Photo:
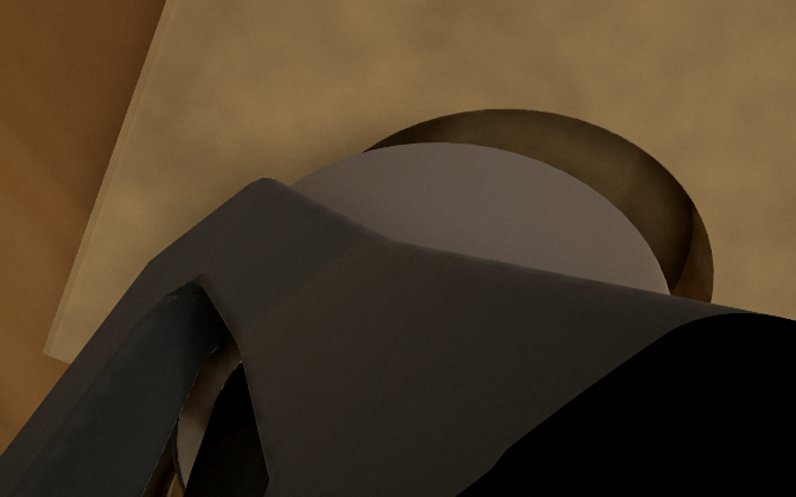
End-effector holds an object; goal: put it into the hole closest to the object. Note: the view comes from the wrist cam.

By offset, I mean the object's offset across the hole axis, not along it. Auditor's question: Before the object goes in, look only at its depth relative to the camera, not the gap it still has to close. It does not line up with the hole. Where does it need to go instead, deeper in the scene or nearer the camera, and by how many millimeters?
Deeper in the scene, 2.8 mm
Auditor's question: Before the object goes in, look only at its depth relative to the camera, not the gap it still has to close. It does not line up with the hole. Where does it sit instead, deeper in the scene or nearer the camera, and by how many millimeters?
Nearer the camera, 2.8 mm
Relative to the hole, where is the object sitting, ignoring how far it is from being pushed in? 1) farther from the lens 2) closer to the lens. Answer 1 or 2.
2
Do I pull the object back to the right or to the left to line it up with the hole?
right
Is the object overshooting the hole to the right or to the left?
left
